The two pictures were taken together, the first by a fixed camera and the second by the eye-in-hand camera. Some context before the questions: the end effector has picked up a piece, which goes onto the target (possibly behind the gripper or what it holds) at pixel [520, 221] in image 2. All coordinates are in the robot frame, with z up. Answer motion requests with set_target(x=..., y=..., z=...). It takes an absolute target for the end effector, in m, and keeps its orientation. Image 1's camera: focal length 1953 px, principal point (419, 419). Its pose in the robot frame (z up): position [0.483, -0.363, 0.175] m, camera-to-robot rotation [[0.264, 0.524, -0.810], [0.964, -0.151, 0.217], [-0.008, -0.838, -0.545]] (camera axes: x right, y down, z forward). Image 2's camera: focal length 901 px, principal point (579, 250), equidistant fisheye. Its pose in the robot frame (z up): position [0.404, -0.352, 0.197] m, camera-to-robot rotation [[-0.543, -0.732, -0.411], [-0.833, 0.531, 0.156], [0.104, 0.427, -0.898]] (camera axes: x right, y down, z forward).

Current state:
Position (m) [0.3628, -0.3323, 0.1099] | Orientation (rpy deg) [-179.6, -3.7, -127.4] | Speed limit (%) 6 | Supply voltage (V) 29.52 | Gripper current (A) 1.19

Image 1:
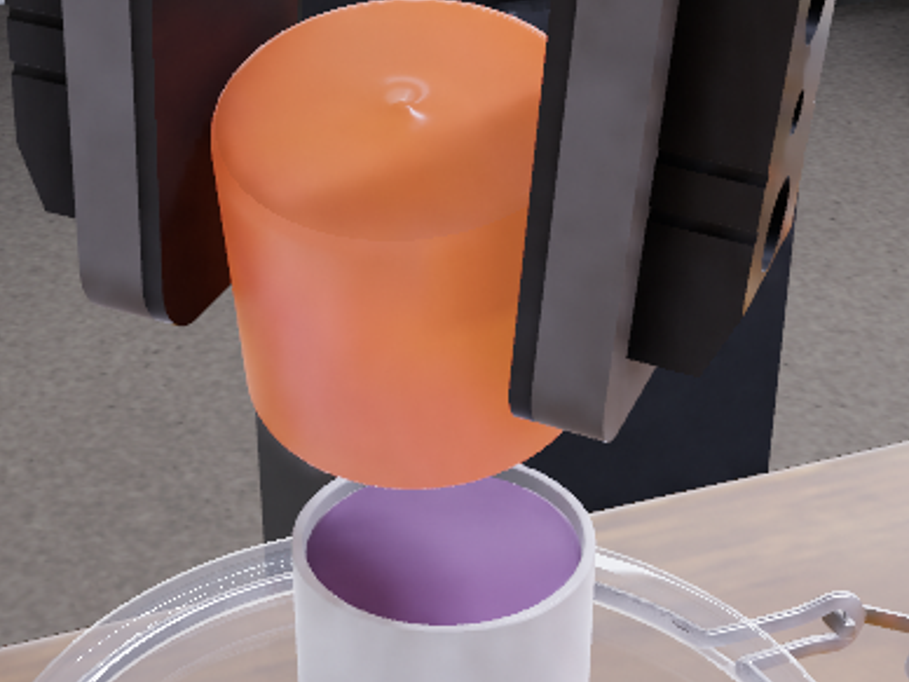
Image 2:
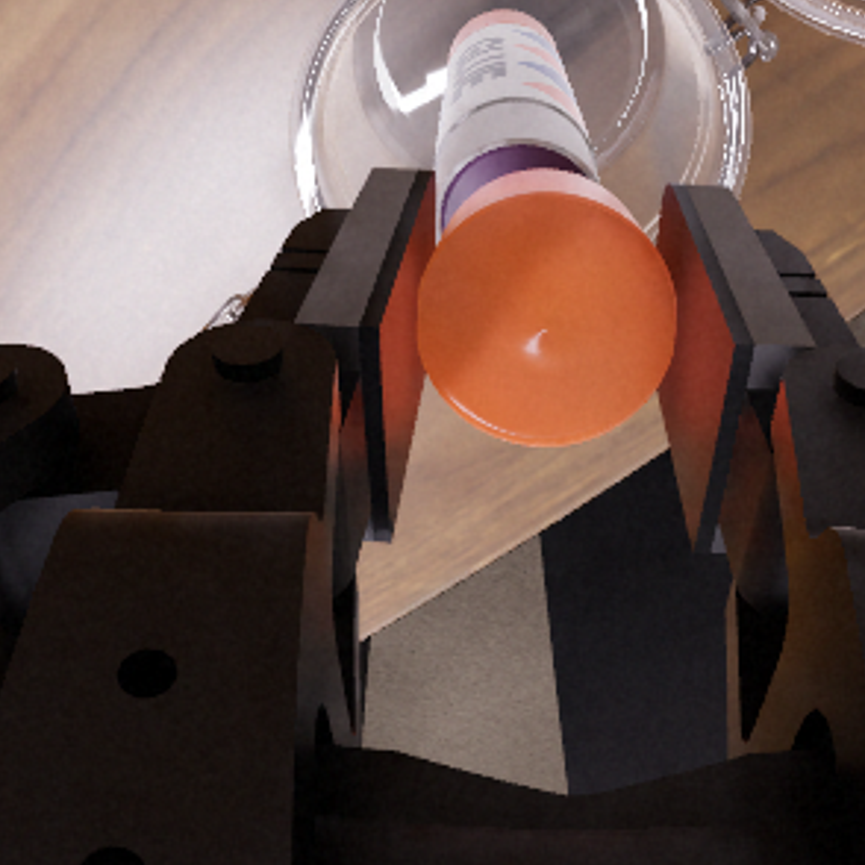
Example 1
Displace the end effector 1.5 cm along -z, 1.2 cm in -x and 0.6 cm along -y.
set_target(x=0.3508, y=-0.3383, z=0.0949)
